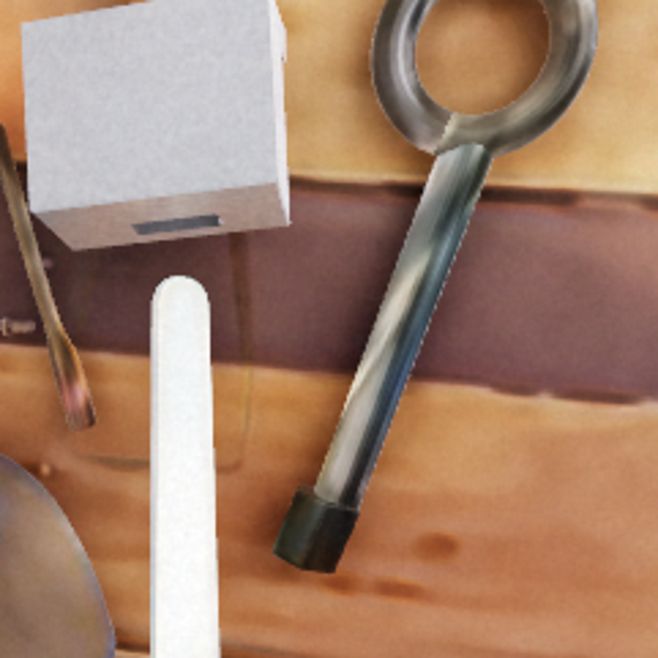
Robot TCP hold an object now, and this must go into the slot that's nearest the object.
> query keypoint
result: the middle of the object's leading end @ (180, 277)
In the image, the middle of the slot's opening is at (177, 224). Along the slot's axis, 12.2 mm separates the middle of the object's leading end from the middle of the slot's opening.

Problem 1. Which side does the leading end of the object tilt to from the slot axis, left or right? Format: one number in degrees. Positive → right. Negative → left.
+2
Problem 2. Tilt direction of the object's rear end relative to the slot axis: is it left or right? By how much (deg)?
2 degrees left
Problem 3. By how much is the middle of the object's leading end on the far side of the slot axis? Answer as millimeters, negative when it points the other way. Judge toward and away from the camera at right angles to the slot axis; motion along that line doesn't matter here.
+0.3
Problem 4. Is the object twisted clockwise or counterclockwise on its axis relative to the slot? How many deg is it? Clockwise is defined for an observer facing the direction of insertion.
39 degrees clockwise
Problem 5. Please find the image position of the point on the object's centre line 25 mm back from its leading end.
(182, 383)
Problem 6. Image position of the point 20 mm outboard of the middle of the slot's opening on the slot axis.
(181, 309)
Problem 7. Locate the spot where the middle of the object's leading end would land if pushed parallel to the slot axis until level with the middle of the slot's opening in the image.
(177, 225)
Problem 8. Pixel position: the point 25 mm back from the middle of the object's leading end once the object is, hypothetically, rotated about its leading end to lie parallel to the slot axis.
(185, 383)
